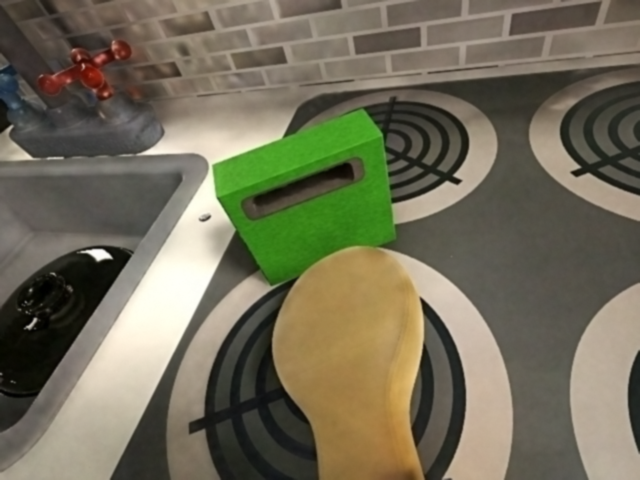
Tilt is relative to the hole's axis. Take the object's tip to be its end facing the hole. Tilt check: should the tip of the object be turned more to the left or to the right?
left

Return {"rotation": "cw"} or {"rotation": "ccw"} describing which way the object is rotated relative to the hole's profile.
{"rotation": "ccw"}

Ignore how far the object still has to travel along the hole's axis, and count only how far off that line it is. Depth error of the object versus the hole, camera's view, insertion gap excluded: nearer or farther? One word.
farther

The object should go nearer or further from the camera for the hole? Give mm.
Nearer, 17.9 mm.

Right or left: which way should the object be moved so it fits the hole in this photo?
left

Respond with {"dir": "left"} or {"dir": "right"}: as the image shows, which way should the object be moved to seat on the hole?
{"dir": "left"}

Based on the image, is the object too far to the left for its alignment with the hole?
No

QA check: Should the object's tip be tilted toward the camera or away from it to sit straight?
The tip should be tilted 14° toward the camera.

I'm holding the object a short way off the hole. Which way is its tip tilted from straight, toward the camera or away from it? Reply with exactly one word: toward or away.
away
